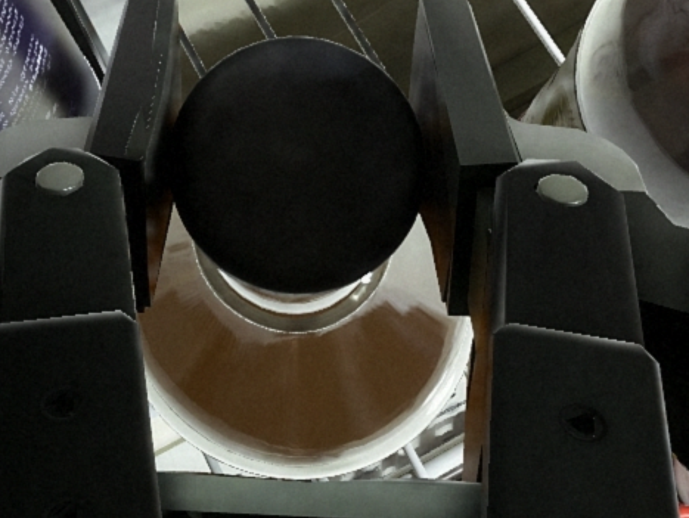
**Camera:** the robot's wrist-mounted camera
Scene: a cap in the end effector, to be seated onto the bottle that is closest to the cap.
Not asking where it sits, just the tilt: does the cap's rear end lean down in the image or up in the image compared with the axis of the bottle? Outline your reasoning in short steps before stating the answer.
Bottom at (294, 171)
10 mm back along its center line: (296, 161)
If it were straight, that would be at (294, 151)
The difference has a component of 10.0 px down in the image
At about 8.43 px/mm, that's 10.0 / 8.43 = 1.2 mm
Its rear end leans asin(1.2 / 10) = 7° that way, so its bottom points up in the image
Answer: Down
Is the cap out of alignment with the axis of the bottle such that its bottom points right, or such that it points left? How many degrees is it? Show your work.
Bottom at (294, 171)
10 mm back along its center line: (296, 161)
If it were straight, that would be at (294, 151)
The difference has a component of 1.9 px right
At about 8.65 px/mm, that's 1.9 / 8.65 = 0.2 mm
Its rear end leans asin(0.2 / 10) = 1° that way, so its bottom points left
Answer: 1 degree left
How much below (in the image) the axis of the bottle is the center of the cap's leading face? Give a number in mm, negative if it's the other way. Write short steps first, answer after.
Bottom at (294, 171), bottle at (292, 211)
Gap along the axis ≈ 13.6 mm
Pushed straight on, it lands at (294, 195)
Its miss has a component of 15.6 px up in the image
Scale that way ≈ 7.33 px/mm
Offset = 15.6 / 7.33 = 2.1 mm
Answer: -2.1
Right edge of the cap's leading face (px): (416, 170)
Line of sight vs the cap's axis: 7 degrees
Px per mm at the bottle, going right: 7.4
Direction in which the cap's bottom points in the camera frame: [0.06, 0.26, 0.96]
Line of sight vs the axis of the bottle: 12 degrees
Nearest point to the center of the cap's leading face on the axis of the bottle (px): (292, 188)
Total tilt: 7 degrees
